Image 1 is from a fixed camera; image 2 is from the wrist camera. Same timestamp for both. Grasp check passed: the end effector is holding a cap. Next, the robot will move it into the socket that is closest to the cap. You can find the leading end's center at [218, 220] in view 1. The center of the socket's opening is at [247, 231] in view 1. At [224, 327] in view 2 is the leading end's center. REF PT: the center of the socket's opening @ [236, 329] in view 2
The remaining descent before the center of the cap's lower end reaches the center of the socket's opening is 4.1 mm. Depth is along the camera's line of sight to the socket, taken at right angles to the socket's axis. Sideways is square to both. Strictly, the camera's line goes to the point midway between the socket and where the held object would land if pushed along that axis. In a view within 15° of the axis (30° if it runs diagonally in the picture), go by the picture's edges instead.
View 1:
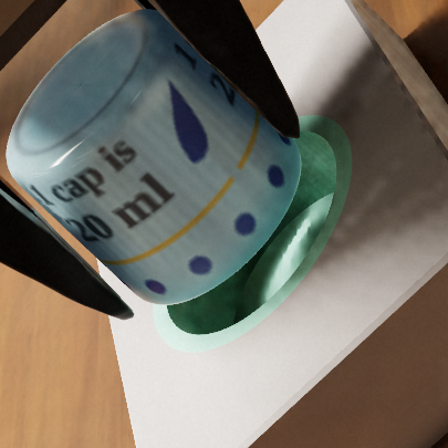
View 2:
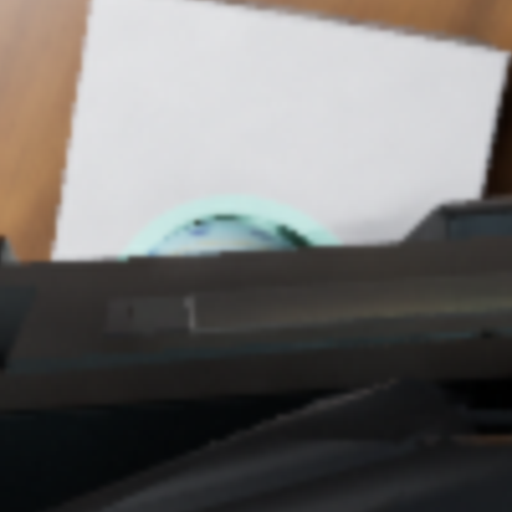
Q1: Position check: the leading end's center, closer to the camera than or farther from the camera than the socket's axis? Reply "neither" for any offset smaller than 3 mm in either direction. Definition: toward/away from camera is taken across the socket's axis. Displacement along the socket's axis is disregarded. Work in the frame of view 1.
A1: neither

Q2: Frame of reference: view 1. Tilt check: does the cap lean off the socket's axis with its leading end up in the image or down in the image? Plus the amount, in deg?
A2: Down, 6 degrees

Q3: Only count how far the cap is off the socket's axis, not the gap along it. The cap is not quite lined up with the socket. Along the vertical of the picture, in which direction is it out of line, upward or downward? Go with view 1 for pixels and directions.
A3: Downward

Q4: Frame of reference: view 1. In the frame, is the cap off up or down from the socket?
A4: down

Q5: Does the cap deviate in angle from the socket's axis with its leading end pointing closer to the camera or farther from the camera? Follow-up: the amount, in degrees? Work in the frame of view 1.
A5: Farther, 1 degree

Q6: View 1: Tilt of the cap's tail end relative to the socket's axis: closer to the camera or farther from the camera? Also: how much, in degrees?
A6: Closer, 1 degree
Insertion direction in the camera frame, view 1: [0.64, 0.45, 0.62]
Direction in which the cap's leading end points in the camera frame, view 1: [0.57, 0.53, 0.63]
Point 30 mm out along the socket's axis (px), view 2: [220, 414]
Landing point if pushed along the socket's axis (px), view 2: [226, 317]
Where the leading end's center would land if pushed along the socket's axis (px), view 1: [237, 234]

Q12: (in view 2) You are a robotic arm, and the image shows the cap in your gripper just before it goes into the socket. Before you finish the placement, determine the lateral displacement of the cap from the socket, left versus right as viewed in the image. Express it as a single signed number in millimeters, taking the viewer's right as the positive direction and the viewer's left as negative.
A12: -2 mm

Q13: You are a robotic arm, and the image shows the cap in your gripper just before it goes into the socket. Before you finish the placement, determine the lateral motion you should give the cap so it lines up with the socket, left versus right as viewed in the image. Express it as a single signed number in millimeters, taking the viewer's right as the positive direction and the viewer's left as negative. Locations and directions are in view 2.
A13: +2 mm
